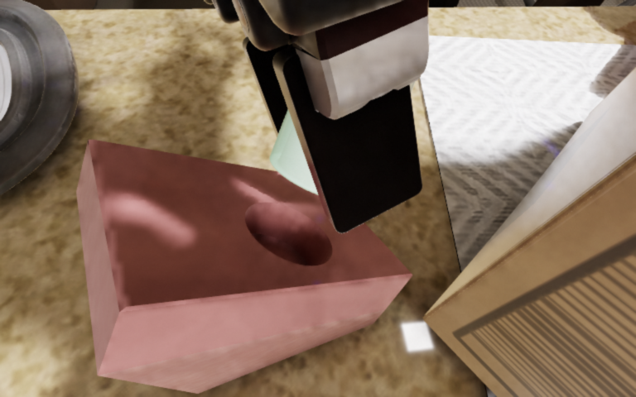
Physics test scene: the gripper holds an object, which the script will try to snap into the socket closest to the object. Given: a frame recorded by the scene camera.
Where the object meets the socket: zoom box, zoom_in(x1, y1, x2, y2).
zoom_in(150, 100, 390, 340)
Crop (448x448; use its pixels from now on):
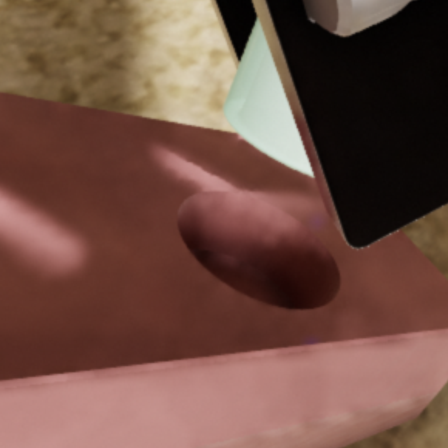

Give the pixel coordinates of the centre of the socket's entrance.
(262, 245)

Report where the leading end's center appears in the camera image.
(306, 143)

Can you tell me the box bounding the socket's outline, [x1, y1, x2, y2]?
[177, 190, 340, 309]

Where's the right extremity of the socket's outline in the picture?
(339, 288)

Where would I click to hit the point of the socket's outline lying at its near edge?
(237, 290)

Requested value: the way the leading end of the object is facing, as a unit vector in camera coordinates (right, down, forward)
[-0.40, 0.85, 0.34]

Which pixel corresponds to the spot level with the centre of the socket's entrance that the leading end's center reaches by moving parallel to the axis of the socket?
(251, 243)

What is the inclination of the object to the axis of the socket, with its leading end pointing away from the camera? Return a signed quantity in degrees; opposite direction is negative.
-3

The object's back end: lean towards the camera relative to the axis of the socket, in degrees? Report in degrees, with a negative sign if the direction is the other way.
-3

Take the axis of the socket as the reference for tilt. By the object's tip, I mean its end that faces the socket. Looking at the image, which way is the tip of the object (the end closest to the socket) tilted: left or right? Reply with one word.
right

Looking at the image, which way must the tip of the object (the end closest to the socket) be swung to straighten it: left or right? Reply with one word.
left

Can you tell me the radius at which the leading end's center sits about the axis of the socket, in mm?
1.8
